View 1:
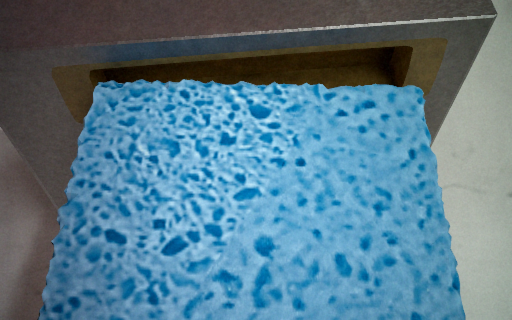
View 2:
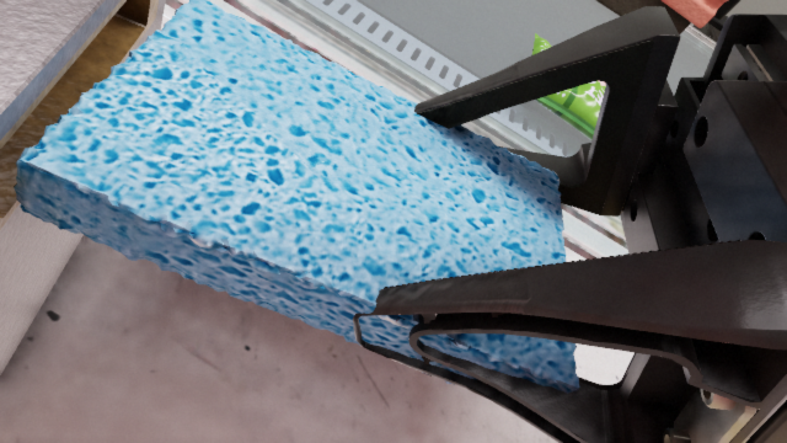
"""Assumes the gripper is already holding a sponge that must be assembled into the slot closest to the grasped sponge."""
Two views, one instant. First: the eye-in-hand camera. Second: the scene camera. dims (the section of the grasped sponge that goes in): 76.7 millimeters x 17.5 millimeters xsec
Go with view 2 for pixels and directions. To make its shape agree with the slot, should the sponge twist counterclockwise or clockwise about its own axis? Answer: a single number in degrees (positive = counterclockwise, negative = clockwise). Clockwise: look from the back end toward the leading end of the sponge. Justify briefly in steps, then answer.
Across its leading end, its midline runs from (115, 110) to (119, 52)
Matched to the slot, that would run from (115, 110) to (119, 52)
So it's rolled about 0°
Answer: 0

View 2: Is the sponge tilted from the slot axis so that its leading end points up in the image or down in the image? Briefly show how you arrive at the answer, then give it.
Leading end at (117, 82)
50 mm back along its center line: (314, 171)
If it were straight, that would be at (317, 159)
The difference has a component of 11.5 px down in the image
At about 3.9 px/mm, that's 11.5 / 3.9 = 2.9 mm
Its back end leans asin(2.9 / 50) = 3° that way, so its leading end points up in the image
Answer: up

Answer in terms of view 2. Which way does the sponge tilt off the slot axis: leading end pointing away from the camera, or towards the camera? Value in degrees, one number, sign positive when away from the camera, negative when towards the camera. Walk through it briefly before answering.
If it were straight, the sponge would be seen about 77° from end-on
It's seen about 71° from end-on
Its back end leans 77 - 71 = 6° towards the camera, so its leading end points away from the camera
Answer: 6

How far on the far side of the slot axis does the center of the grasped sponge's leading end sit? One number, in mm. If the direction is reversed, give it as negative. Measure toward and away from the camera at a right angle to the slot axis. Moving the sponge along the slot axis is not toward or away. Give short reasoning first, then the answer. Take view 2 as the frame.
View 2: leading end at (117, 82), slot at (90, 74)
View 1: leading end at (259, 100), slot at (254, 82)
Let g be the gap along the axis, d the offset away from view 2's camera, and s the offset downward in view 2
s ≈ -0.4 mm
In view 2 it looks 5.6 mm out along the axis: 0.96 g + 0.27 d = 5.6
In view 1 it looks 0.5 mm across the axis (right is positive): 0.69 d - 0.73 s = 0.5
Solving: g = 5.7 mm, d = 0.3 mm
Answer: 0.3

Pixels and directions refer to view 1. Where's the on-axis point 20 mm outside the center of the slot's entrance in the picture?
(263, 149)

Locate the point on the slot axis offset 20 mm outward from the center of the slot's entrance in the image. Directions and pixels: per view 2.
(178, 108)

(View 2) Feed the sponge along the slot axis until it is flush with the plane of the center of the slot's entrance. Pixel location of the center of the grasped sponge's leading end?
(91, 72)

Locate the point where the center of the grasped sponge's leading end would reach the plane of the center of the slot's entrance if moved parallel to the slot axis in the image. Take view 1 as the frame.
(256, 82)

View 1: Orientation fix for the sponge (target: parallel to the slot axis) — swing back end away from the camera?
yes

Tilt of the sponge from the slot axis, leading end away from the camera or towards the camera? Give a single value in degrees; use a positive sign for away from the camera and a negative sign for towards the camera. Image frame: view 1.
2
